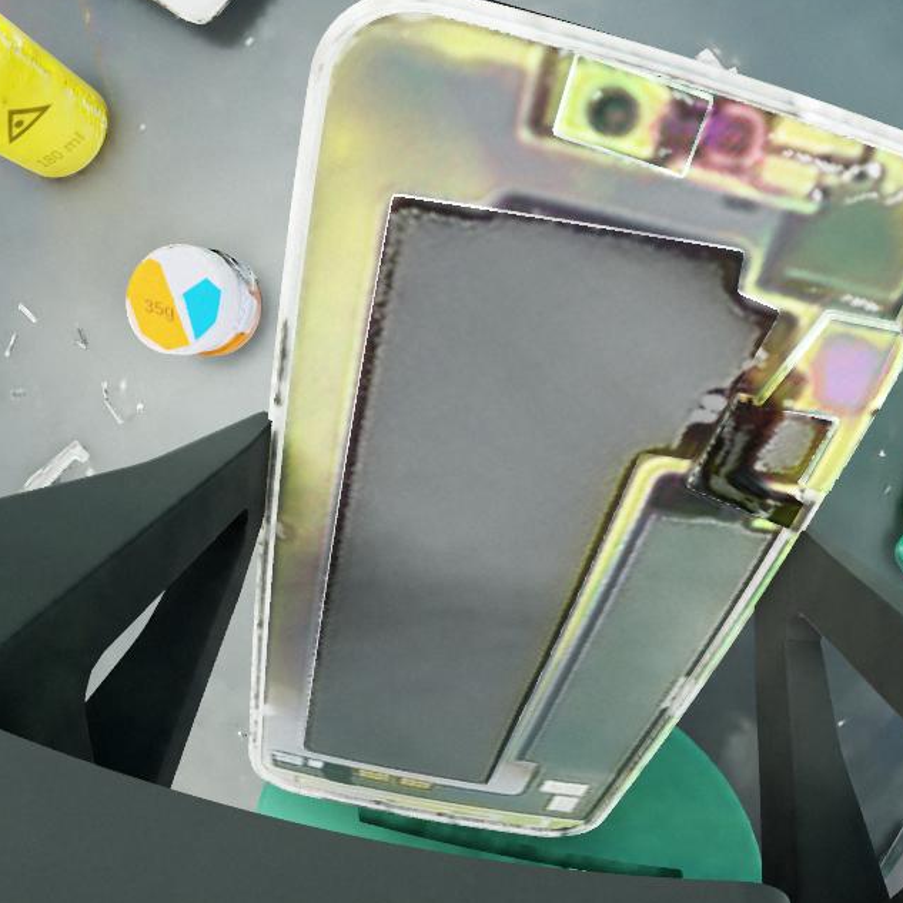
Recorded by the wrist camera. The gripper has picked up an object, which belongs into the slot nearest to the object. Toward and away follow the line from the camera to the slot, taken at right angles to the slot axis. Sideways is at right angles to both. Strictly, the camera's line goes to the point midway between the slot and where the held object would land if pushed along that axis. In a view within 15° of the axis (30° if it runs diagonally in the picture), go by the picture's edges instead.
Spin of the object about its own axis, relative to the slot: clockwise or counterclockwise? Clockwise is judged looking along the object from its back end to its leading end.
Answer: counterclockwise

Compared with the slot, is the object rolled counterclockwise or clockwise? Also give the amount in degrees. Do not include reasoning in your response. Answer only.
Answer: 5 deg counterclockwise

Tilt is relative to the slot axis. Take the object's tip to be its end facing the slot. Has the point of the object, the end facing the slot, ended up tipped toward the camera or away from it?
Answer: Away from it

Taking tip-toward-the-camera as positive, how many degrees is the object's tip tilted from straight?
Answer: -3 degrees

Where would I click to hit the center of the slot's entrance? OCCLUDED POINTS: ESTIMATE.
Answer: (523, 852)

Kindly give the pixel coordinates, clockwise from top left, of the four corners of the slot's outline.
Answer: (358, 805), (681, 869), (681, 884), (354, 820)

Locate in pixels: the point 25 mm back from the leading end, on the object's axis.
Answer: (438, 765)

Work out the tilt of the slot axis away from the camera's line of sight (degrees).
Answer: 30

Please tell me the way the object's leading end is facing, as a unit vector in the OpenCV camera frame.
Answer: [-0.23, 0.84, 0.49]

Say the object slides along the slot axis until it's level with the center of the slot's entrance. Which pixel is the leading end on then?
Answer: (411, 829)
